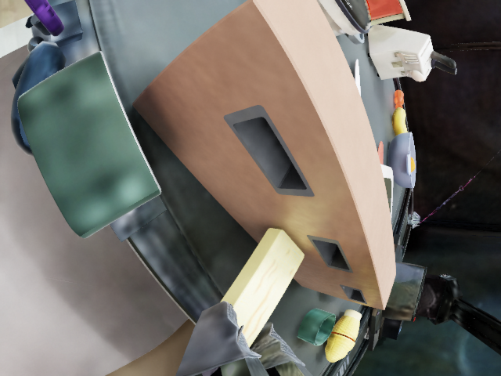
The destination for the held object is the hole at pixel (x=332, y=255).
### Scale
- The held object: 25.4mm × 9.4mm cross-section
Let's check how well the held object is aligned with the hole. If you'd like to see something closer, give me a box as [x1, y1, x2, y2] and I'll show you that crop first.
[160, 150, 380, 370]
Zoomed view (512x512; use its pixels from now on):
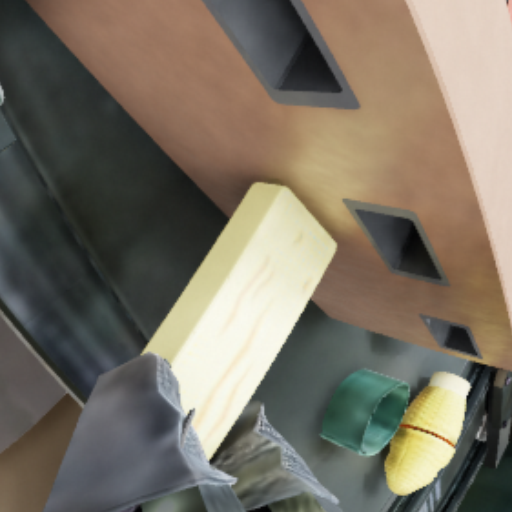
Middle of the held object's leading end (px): (299, 213)
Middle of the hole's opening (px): (401, 247)
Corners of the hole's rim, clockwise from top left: (352, 208), (411, 219), (442, 280), (392, 268)
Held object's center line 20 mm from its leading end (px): (254, 289)
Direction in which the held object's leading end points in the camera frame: [0.53, -0.73, 0.43]
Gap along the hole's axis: 2 mm
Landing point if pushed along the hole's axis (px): (302, 207)
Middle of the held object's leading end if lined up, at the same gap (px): (398, 253)
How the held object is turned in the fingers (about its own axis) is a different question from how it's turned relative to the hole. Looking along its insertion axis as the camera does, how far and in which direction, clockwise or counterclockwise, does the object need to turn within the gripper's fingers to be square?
It needs to turn 8° clockwise in the fingers.
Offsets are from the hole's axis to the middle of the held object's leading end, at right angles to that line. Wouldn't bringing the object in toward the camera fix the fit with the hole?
Yes
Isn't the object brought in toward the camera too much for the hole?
No
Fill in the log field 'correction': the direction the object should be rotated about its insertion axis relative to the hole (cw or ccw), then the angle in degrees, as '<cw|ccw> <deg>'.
cw 6
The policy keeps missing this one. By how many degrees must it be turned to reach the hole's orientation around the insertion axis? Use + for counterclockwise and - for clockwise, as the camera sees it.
-6°
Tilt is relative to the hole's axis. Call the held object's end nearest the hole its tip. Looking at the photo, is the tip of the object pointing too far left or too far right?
It's pointing too far right.
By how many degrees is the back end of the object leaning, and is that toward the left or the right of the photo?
2°, toward the left.
